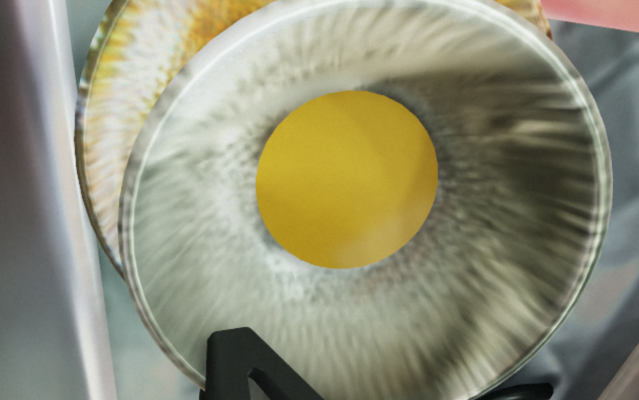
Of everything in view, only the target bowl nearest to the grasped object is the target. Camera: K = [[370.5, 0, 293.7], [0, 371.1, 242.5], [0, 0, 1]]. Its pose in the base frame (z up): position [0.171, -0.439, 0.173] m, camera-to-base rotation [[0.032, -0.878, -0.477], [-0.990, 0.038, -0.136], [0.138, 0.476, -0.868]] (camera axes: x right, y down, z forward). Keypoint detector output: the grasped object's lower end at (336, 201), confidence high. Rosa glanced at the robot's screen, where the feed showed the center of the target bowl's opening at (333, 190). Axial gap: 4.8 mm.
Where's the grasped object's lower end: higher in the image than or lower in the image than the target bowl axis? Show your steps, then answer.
Leading end at (336, 201), target bowl at (333, 190)
Gap along the axis ≈ 4.8 mm
Pushed straight in, it lands at (333, 196)
Its miss has a component of 6.2 px down in the image
Scale that way ≈ 2.56 px/mm
Offset = 6.2 / 2.56 = 2.4 mm
=> lower

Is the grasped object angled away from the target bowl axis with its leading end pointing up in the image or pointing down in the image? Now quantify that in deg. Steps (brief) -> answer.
Leading end at (336, 201)
30 mm back along its center line: (350, 234)
If it were straight, that would be at (361, 240)
The difference has a component of 6.7 px up in the image
At about 3.09 px/mm, that's 6.7 / 3.09 = 2.2 mm
Its tail end leans asin(2.2 / 30) = 4° that way, so its leading end points down in the image
=> 4° down

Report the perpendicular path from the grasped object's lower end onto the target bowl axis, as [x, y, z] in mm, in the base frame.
[2.4, 0.4, 0.0]

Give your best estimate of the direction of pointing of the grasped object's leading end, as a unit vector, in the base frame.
[-0.07, -0.11, -0.99]

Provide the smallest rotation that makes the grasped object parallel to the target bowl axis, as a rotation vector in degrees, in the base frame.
[6, -4, 0]

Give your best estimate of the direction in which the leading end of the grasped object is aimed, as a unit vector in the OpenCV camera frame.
[-0.03, -0.42, 0.91]

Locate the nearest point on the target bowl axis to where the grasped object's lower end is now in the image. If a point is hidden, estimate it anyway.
(336, 195)
